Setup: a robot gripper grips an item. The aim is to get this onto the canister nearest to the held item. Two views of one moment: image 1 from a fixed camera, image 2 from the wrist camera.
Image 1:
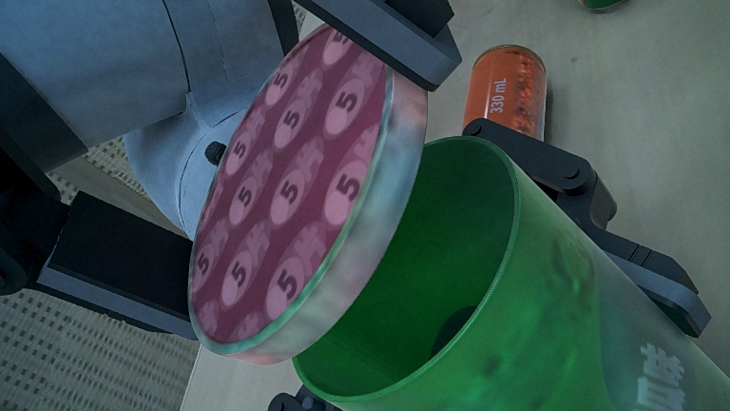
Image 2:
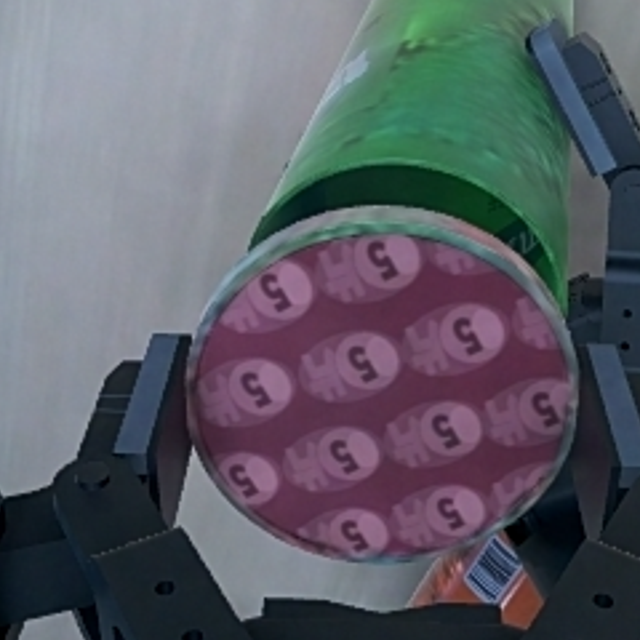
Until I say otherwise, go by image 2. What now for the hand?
Swing the item's rear end 8° left and 9° farther from the camera, pivoting on its leading end. Move the item 0.9 mm closer to the camera. Then push it straight on.
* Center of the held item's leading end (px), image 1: [307, 190]
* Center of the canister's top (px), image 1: [389, 256]
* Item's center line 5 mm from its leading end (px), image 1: [286, 180]
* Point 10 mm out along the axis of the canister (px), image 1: [358, 232]
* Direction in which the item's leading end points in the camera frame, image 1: [0.78, 0.37, 0.51]
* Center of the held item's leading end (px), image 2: [381, 383]
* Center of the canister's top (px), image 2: [400, 306]
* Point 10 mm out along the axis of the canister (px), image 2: [392, 334]
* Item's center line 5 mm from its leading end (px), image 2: [381, 397]
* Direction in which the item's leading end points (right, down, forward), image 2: [0.02, -0.41, 0.91]
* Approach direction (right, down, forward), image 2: [0.19, -0.51, 0.84]
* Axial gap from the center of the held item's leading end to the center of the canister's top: 24.9 mm
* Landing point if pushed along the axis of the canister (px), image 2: [400, 310]
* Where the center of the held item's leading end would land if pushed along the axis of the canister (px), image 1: [389, 253]
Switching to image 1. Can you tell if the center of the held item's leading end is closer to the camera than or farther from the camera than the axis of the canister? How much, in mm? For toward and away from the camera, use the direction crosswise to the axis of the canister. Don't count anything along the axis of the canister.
0.8 mm farther
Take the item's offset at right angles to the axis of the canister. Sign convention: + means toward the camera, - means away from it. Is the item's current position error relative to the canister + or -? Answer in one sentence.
The error is -.
